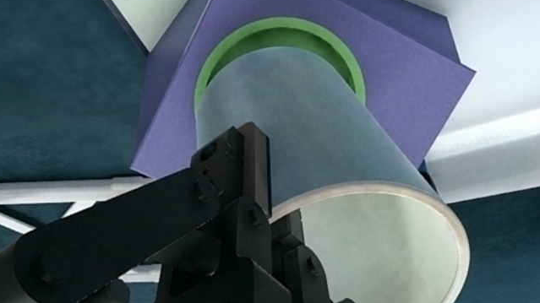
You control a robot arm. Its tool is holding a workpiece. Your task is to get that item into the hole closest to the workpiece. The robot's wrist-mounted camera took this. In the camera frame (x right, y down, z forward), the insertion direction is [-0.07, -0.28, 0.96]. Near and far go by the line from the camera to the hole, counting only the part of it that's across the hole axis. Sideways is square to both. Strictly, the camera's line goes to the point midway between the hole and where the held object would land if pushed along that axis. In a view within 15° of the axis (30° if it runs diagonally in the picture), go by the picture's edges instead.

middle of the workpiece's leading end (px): [272, 114]
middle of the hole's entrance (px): [280, 104]
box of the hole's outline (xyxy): [203, 27, 356, 176]
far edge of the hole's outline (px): [311, 168]
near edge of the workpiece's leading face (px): [240, 54]
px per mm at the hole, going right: 2.3
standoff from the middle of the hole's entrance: 0.010 m
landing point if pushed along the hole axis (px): [269, 109]
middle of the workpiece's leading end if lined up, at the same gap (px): [283, 110]
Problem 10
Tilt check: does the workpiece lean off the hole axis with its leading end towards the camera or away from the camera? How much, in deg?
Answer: towards, 17°
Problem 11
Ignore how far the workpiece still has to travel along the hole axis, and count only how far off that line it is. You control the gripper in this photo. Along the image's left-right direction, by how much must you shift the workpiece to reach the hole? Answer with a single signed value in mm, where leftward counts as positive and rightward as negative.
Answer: -5 mm
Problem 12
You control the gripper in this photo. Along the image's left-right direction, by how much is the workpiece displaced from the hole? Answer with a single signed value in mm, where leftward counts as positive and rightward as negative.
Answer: +5 mm
